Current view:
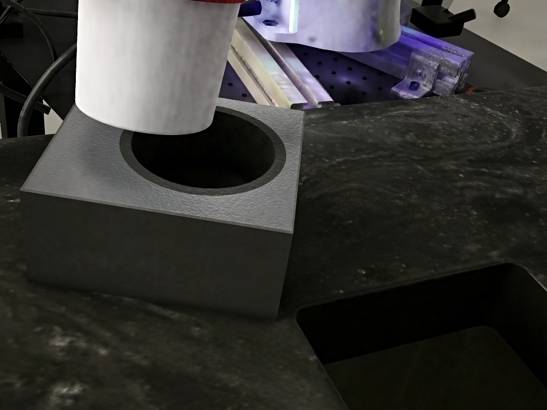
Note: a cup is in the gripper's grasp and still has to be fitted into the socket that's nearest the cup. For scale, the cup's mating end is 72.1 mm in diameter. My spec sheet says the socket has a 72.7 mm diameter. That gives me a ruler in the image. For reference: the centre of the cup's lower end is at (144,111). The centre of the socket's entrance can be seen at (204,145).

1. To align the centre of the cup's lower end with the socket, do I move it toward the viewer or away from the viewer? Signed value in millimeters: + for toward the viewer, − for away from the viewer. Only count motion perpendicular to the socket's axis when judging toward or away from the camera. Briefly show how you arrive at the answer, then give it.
Lower end at (144,111), socket at (204,145)
Gap along the axis ≈ 11.3 mm
Pushed straight in, it lands at (144,130)
Its miss has a component of 10.5 px away from the viewer
Scale that way ≈ 1.06 px/mm
Offset = 10.5 / 1.06 = 9.9 mm
So: +9.9
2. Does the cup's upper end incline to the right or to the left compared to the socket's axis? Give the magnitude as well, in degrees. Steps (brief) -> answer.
Lower end at (144,111)
50 mm back along its center line: (158,12)
If it were straight, that would be at (148,17)
The difference has a component of 9.4 px to the right
At about 2.17 px/mm, that's 9.4 / 2.17 = 4.3 mm
Its upper end leans asin(4.3 / 50) = 5° that way, so its lower end points to the left
So: 5° right
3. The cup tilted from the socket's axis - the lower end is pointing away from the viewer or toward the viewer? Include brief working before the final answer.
If it were straight, the cup would be seen about 59° from end-on
It's seen about 73° from end-on
Its upper end leans 73 - 59 = 14° away from the viewer, so its lower end points toward the viewer
So: toward
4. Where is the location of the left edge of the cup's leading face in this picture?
(75,100)
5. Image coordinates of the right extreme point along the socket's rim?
(275,150)
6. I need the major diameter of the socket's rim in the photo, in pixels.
144
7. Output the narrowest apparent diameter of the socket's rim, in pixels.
78
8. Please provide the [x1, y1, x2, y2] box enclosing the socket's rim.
[131, 109, 275, 188]
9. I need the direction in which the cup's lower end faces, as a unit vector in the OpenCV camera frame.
[-0.20, 0.90, 0.39]
